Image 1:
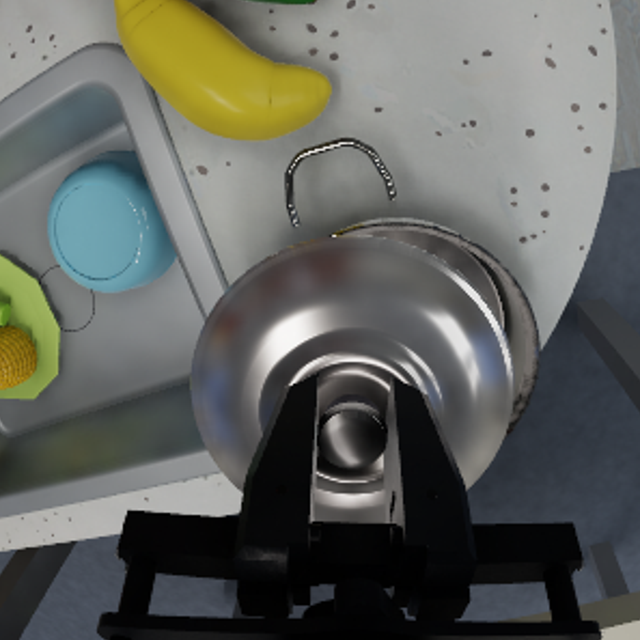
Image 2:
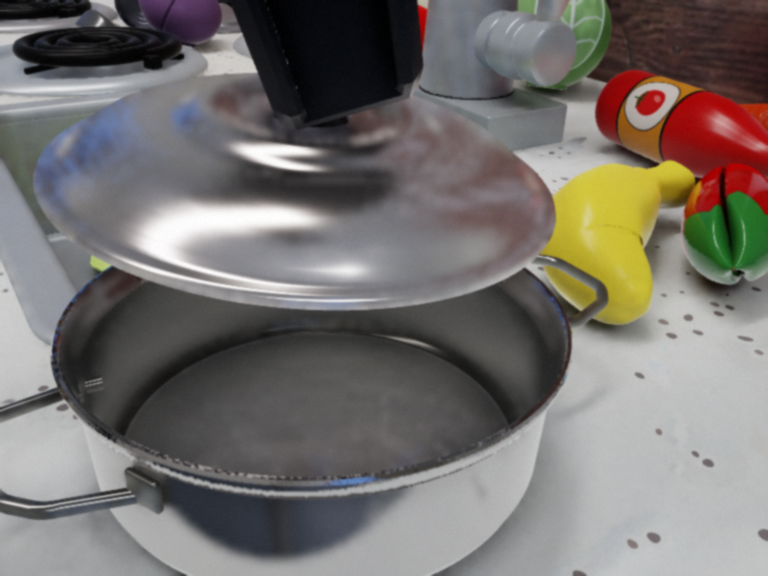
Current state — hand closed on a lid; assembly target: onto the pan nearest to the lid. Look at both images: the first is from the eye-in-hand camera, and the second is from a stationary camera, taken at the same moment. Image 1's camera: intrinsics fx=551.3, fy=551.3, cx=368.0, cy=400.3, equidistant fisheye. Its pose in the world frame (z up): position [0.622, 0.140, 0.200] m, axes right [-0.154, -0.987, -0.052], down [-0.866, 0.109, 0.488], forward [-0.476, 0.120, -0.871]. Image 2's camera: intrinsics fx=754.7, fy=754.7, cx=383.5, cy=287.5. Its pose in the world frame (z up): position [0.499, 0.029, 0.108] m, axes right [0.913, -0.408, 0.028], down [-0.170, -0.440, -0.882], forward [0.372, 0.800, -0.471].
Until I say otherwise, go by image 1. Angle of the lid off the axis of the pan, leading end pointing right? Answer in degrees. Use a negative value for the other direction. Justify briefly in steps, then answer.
Leading end at x=352, y=400
20 mm back along its center line: x=352, y=432
If it were straight, that would be at x=346, y=436
The difference has a component of 5.0 px right
At about 3.75 px/mm, that's 5.0 / 3.75 = 1.3 mm
Its back end leans asin(1.3 / 20) = 4° that way, so its leading end points left
So: -4
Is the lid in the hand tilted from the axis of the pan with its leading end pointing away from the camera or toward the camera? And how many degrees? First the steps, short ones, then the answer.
Leading end at x=352, y=400
20 mm back along its center line: x=352, y=432
If it were straight, that would be at x=346, y=436
The difference has a component of 4.8 px toward the camera
At about 3.15 px/mm, that's 4.8 / 3.15 = 1.5 mm
Its back end leans asin(1.5 / 20) = 4° that way, so its leading end points away from the camera
So: Away, 4°
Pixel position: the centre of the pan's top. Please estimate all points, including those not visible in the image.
x=395, y=367
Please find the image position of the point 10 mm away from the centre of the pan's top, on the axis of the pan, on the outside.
x=395, y=381
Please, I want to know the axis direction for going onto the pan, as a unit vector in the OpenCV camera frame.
[0.05, -0.49, 0.87]
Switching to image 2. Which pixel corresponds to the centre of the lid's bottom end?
x=306, y=175
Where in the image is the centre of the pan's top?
x=319, y=308
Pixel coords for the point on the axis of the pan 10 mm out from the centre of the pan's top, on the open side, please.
x=318, y=262
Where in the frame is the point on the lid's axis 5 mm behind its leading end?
x=307, y=152
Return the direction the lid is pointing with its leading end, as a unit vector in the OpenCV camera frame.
[-0.12, 0.85, 0.51]
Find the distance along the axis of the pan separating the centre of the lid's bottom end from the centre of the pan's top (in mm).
23.0 mm
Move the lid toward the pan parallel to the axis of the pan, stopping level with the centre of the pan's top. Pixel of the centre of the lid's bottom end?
x=308, y=279
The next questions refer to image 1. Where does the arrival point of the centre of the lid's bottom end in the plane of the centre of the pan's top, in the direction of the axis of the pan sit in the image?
x=357, y=366
